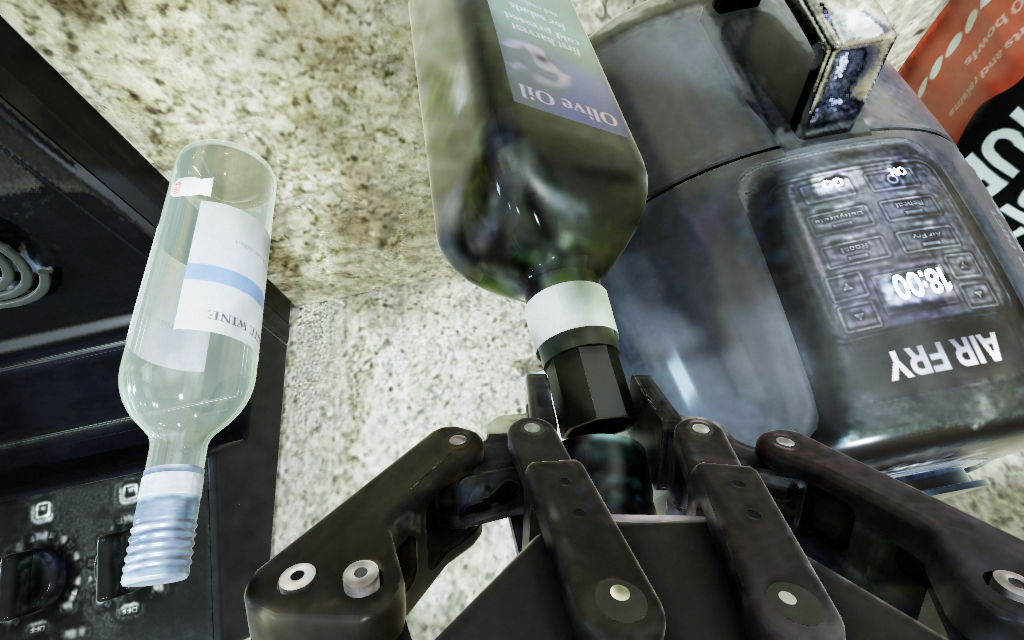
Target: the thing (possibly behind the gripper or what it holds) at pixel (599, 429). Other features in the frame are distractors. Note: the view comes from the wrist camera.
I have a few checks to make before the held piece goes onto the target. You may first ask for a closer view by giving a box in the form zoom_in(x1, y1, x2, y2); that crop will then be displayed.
zoom_in(520, 380, 680, 540)
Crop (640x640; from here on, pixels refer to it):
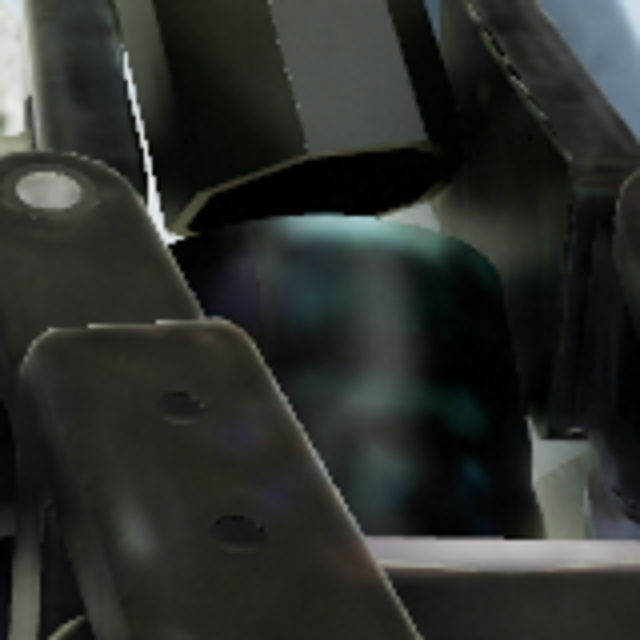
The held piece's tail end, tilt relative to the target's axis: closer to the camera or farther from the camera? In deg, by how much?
Closer, 12 degrees
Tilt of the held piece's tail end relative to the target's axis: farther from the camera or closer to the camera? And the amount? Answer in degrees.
Closer, 12 degrees
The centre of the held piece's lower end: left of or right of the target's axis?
Left
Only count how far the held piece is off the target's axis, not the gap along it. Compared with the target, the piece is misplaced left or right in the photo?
Left
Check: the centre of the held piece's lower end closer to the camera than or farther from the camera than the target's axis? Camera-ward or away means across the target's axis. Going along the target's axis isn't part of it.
Closer
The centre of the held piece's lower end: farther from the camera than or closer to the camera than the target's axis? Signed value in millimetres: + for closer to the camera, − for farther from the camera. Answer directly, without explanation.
+4.7
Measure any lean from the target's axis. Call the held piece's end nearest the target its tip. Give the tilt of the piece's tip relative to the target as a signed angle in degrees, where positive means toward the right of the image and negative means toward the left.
+8°
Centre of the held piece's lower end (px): [301, 305]
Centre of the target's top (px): [317, 197]
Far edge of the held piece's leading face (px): [318, 382]
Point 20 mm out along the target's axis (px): [384, 447]
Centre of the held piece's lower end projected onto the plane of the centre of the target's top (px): [272, 192]
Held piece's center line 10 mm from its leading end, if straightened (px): [335, 436]
